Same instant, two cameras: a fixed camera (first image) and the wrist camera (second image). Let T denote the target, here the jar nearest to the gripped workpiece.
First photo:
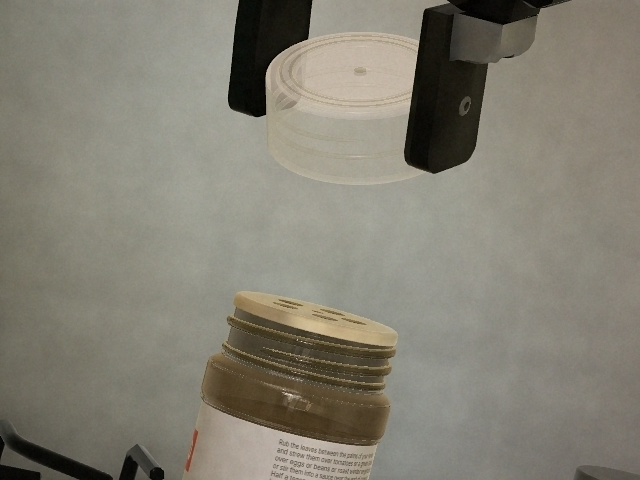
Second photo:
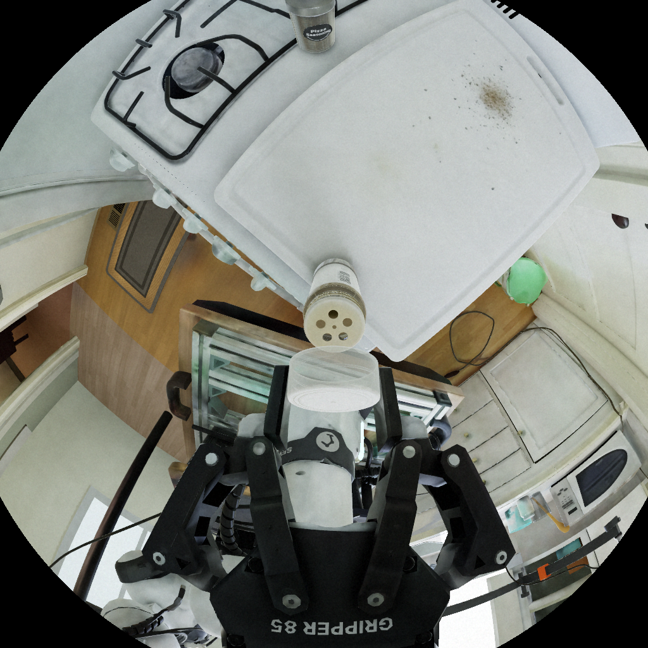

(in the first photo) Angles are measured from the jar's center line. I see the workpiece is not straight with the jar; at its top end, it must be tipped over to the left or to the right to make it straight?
It must be tipped to the right.
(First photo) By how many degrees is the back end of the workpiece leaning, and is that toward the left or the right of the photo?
13°, toward the left.
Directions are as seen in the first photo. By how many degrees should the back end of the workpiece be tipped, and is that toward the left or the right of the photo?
13°, toward the right.
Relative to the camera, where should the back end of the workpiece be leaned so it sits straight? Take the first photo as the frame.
Away from the camera
